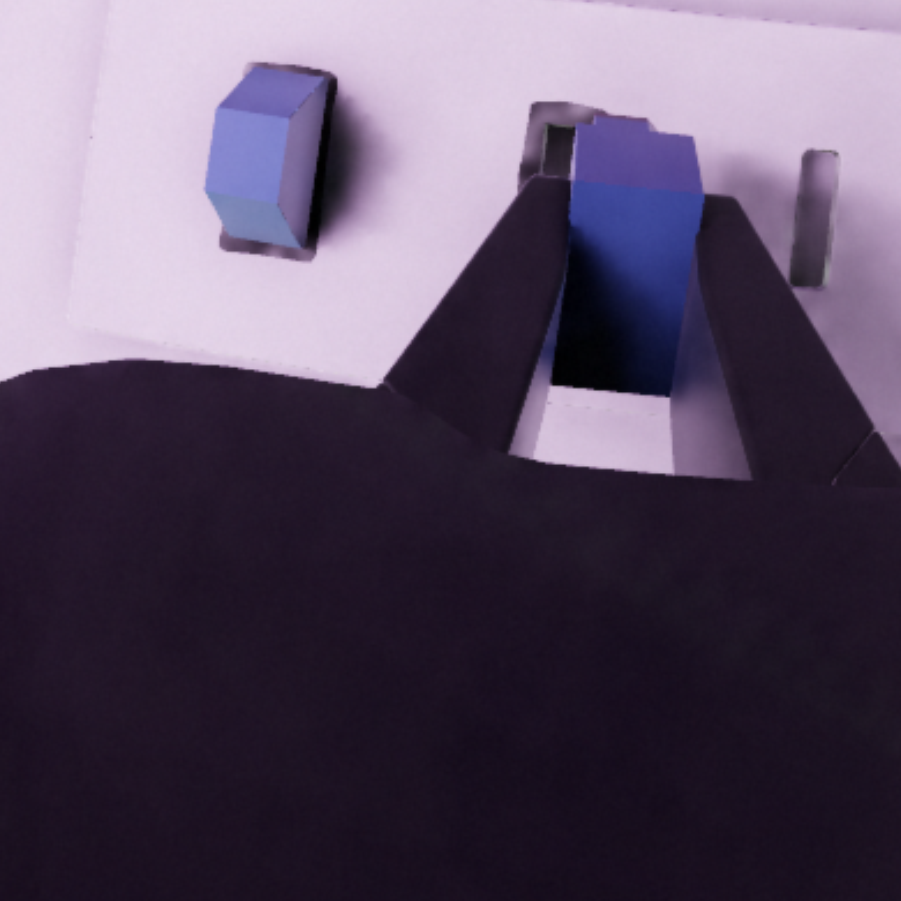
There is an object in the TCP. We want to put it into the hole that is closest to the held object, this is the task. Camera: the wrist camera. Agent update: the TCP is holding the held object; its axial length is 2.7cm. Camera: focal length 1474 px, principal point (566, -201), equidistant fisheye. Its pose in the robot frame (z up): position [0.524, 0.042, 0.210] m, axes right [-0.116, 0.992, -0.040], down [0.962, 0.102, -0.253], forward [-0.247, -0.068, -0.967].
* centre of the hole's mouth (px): (575, 201)
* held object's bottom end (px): (620, 188)
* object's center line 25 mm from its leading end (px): (624, 285)
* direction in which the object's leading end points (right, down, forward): [0.02, -0.11, 0.99]
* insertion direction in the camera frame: [0.04, 0.25, 0.97]
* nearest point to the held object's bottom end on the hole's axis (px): (569, 203)
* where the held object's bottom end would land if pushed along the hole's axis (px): (621, 186)
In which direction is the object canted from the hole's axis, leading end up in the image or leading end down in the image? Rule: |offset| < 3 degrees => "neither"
up
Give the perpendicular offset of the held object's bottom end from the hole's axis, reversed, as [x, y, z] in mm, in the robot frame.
[2.3, -5.3, 0.0]
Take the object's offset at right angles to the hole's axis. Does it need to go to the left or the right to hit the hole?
left
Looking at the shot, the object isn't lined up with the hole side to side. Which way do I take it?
Left
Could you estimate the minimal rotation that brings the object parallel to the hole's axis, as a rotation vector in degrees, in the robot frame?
[3, -21, 0]
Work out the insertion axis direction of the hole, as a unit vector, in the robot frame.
[0.00, 0.00, -1.00]
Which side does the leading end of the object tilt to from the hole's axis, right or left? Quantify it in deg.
left, 1 degree
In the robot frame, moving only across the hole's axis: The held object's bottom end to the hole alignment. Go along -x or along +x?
+x
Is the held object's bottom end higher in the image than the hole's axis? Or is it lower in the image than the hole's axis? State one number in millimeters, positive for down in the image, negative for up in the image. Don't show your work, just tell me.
-1.7
